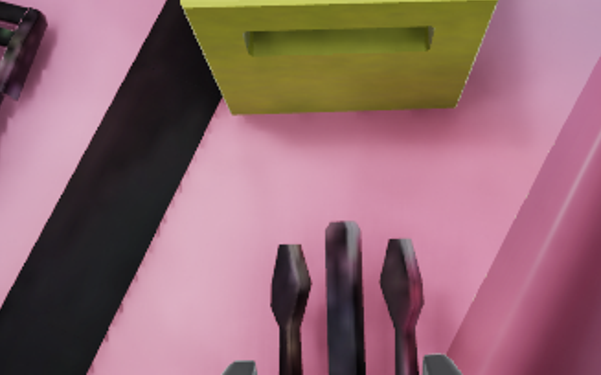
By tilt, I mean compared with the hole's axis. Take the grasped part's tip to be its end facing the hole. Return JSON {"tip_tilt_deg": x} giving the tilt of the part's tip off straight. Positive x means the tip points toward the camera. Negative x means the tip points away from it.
{"tip_tilt_deg": 7}
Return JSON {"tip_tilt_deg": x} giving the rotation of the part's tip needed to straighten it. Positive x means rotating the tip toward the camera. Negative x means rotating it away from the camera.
{"tip_tilt_deg": -7}
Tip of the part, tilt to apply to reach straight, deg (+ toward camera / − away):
-7°
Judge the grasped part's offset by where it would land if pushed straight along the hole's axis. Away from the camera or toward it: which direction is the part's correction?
Toward the camera.
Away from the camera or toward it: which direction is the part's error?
Away from the camera.
